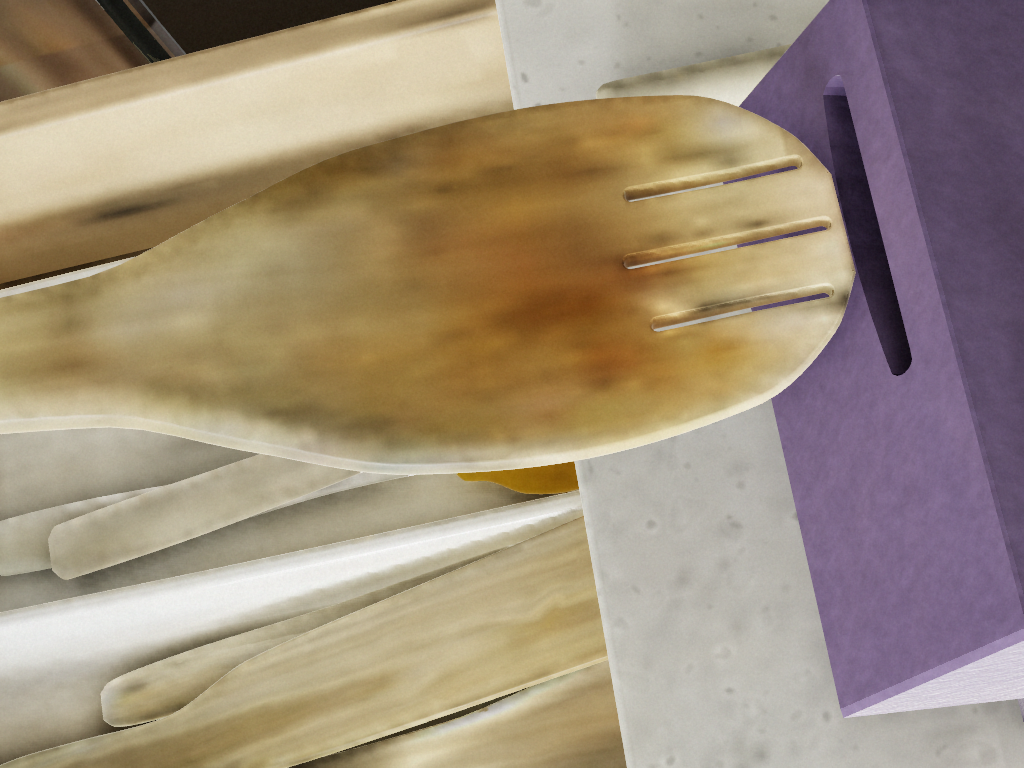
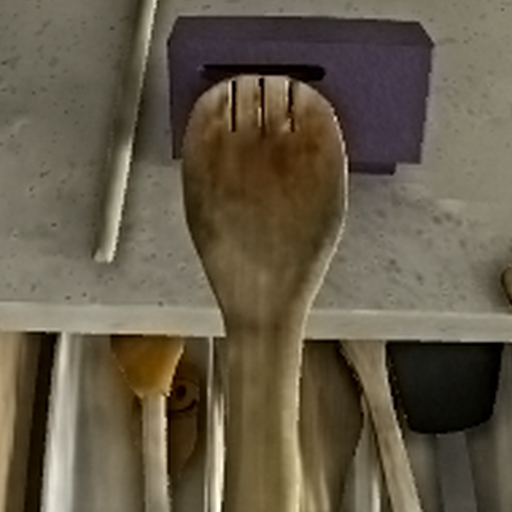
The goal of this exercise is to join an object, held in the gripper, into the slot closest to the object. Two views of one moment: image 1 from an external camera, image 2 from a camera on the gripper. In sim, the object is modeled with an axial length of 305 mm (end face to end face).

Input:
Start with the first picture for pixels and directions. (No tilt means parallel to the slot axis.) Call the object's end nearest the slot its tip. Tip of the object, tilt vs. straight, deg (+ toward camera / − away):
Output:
19.4°
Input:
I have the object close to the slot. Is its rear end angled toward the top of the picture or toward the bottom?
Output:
Bottom
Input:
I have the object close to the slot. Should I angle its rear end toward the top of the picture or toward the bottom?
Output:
Top
